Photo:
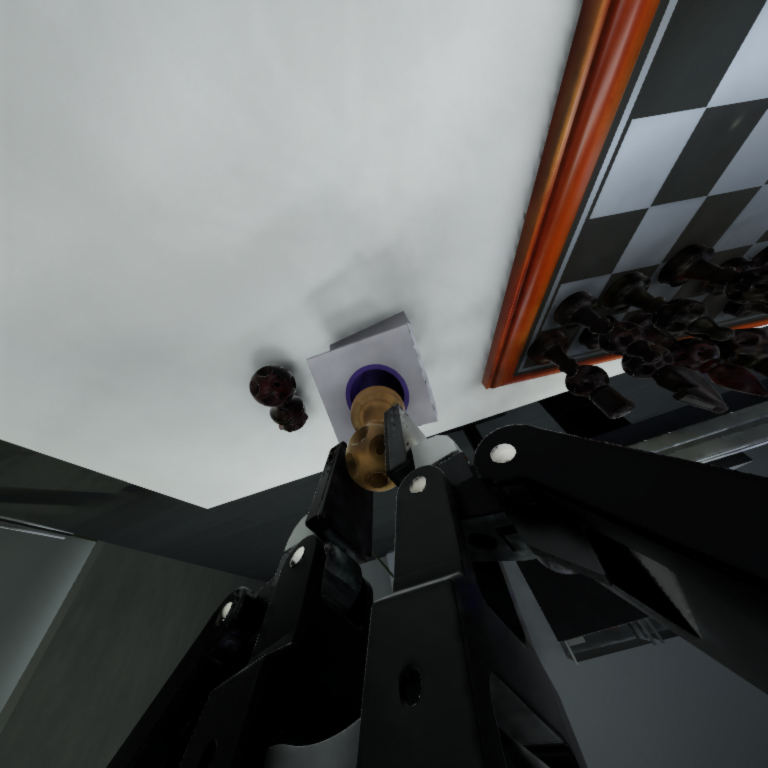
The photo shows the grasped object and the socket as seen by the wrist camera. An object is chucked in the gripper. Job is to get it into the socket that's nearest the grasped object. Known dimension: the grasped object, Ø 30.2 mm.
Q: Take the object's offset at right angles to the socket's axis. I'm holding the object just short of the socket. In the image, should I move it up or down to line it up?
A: up
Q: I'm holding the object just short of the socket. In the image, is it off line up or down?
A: down
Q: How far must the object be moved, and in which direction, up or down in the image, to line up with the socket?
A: 6.5 mm up
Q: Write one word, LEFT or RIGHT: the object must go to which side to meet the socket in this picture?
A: LEFT
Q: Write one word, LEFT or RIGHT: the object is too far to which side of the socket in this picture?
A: RIGHT
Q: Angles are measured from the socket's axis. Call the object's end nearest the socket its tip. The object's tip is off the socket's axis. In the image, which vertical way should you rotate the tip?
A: Down
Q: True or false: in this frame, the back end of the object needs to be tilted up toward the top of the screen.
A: True
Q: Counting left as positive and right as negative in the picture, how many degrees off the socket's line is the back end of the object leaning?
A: -9°
